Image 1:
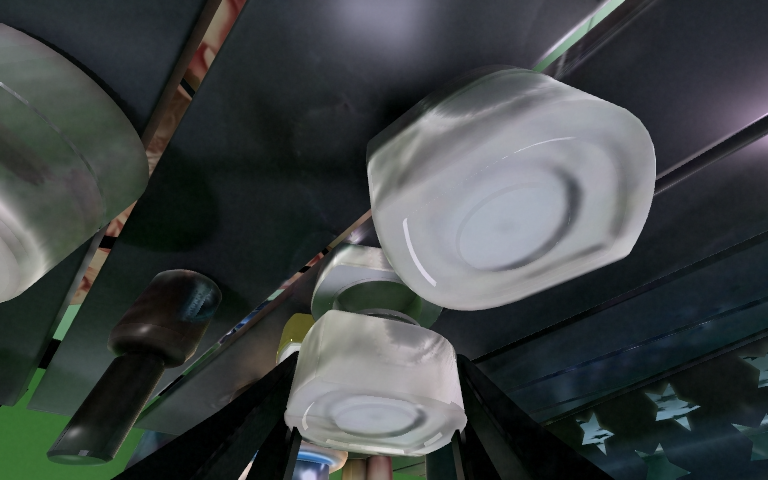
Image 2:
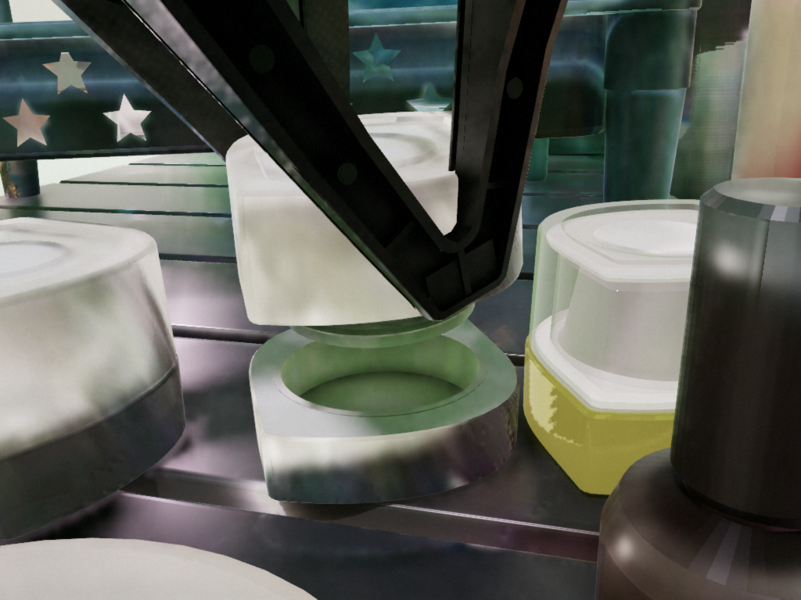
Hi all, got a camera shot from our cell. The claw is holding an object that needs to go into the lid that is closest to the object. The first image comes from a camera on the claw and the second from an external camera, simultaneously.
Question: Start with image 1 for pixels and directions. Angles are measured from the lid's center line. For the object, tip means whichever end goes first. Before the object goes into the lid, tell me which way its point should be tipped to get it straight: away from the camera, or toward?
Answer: Toward
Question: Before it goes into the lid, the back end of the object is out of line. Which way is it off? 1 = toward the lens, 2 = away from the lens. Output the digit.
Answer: 1
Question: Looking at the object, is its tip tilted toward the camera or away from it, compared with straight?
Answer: away
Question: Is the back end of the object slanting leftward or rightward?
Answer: It slants leftward.
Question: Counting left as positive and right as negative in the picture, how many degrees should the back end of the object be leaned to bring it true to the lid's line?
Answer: -4°
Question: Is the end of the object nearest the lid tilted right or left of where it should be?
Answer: right
